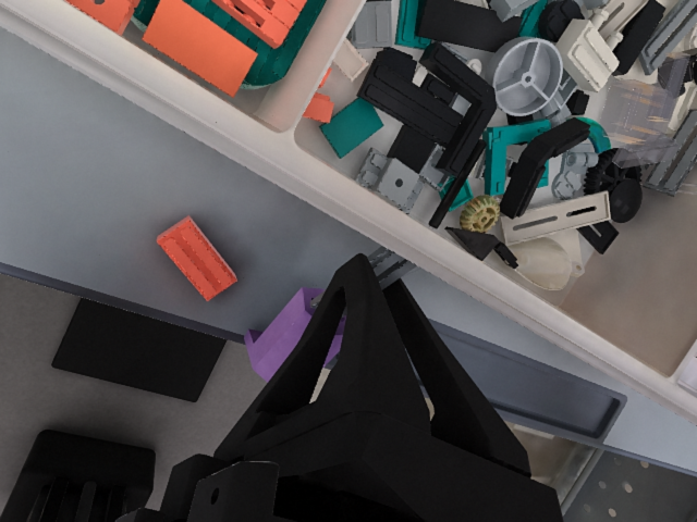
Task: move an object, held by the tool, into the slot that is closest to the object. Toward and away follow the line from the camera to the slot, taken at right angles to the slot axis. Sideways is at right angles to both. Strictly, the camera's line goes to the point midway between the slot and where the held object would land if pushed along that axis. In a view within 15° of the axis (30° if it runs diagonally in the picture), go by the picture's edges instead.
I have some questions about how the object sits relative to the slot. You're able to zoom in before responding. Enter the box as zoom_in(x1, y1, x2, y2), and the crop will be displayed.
zoom_in(250, 170, 410, 330)
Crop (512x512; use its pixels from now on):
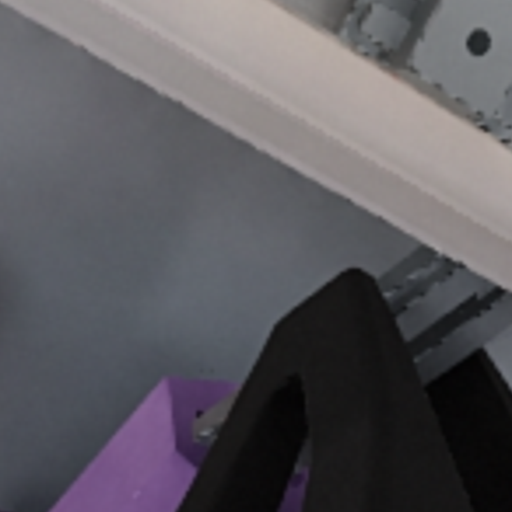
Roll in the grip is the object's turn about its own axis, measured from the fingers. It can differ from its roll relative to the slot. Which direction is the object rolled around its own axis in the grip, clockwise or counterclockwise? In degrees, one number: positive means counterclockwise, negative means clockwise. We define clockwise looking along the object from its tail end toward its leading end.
10.8
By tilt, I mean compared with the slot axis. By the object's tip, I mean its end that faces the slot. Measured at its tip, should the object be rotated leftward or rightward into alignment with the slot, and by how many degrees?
Rightward, 8.9°
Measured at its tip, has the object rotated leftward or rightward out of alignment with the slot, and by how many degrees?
Leftward, 8.9°
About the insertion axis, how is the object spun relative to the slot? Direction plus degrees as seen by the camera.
CCW 9.8°
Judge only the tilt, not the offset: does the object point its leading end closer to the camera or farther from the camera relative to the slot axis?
farther
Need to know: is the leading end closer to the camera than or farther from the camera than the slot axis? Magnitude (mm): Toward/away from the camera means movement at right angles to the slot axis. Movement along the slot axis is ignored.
closer, 5 mm
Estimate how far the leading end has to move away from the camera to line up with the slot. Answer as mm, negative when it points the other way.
5
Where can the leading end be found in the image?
x=242, y=454
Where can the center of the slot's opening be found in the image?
x=252, y=451
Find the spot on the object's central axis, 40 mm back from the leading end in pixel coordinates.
x=465, y=291
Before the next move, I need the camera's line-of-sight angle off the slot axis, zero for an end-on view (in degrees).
61.7 degrees
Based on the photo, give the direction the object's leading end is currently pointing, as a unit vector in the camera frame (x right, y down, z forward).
[-0.64, 0.52, 0.56]
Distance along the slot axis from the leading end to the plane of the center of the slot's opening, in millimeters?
1 mm
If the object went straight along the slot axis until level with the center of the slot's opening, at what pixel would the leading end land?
x=236, y=460
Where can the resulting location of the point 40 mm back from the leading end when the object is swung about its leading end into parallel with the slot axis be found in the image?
x=447, y=229
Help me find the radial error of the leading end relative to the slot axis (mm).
5 mm
